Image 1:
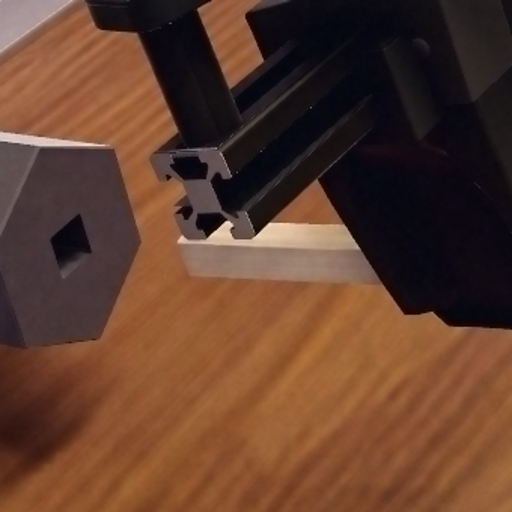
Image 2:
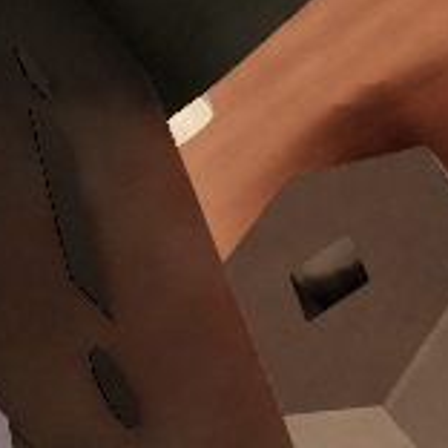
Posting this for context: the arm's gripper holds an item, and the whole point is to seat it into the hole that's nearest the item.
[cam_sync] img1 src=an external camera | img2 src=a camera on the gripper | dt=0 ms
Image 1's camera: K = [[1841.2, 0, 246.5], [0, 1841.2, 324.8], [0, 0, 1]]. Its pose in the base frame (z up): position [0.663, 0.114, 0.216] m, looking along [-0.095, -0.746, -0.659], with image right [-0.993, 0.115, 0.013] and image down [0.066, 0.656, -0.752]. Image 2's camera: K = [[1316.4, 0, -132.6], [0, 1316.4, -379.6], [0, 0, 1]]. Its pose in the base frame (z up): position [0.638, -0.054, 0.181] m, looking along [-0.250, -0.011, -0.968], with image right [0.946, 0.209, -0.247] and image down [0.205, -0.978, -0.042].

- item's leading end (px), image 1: (191, 248)
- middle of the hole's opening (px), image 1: (71, 246)
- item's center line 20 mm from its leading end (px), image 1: (298, 250)
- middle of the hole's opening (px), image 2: (328, 277)
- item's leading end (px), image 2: (186, 119)
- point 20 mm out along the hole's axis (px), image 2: (207, 135)
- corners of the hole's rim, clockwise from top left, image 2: (288, 274), (348, 233), (370, 280), (307, 323)
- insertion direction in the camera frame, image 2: [0.64, 0.76, 0.08]
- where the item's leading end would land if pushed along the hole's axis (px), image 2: (340, 299)
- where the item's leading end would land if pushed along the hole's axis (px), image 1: (64, 227)
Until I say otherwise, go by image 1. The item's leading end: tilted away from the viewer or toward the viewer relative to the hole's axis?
away
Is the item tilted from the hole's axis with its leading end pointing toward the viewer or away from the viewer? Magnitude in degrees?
5° away
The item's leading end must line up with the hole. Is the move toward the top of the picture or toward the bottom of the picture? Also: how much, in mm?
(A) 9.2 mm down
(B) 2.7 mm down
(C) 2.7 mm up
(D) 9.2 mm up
B
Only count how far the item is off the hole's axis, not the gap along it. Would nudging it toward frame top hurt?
Yes
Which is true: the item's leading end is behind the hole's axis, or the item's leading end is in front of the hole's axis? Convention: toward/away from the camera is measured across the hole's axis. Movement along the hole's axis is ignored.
in front
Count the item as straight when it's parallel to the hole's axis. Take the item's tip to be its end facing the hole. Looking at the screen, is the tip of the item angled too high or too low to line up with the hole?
Too low
